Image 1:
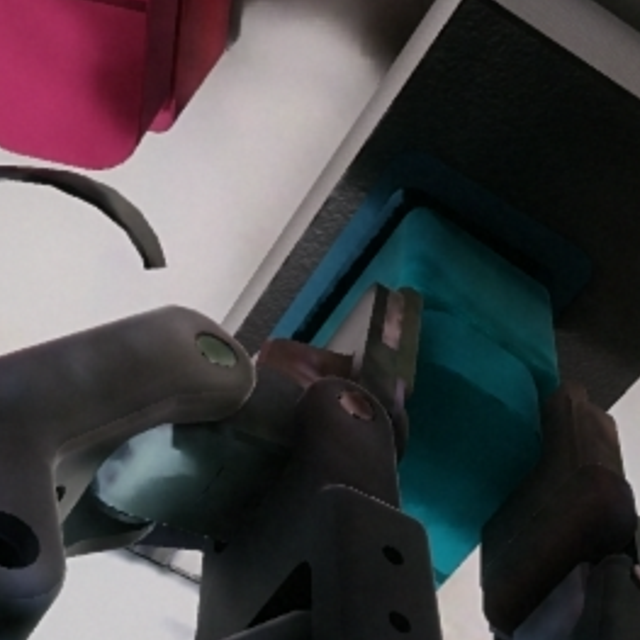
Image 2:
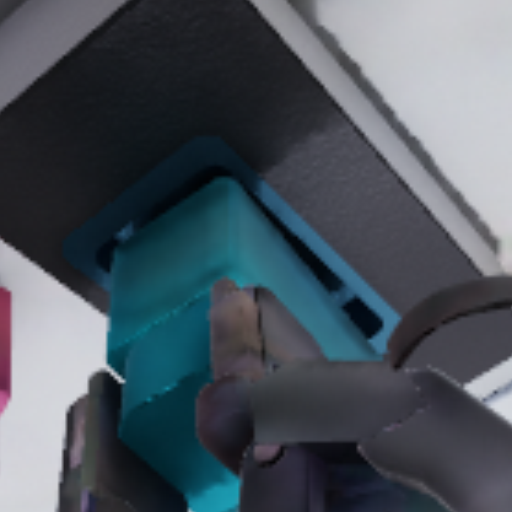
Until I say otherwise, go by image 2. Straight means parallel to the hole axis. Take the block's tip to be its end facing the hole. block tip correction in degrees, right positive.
-6
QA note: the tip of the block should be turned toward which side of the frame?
Left
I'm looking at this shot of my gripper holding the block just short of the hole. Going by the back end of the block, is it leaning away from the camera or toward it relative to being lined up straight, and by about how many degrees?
Toward the camera, 9°
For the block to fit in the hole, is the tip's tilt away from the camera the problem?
Yes
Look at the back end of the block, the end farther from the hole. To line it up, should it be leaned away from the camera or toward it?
Away
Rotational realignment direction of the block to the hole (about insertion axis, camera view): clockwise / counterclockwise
counterclockwise
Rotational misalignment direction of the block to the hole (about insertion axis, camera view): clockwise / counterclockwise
clockwise
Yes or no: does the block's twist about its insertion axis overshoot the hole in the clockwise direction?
Yes
